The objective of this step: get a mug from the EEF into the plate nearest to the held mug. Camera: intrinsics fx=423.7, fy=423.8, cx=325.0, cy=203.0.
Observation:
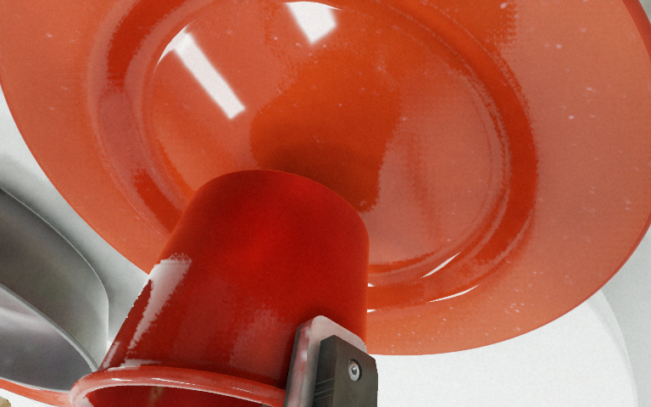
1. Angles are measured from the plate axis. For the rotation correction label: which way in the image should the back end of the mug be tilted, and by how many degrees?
Left, 6°

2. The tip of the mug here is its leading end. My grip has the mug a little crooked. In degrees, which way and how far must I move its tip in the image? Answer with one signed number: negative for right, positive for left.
-6°

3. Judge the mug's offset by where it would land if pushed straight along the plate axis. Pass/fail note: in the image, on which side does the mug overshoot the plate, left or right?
Left

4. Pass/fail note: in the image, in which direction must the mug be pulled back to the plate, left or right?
Right

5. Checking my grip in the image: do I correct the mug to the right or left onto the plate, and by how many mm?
Right, 2.6 mm

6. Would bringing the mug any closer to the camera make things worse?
No
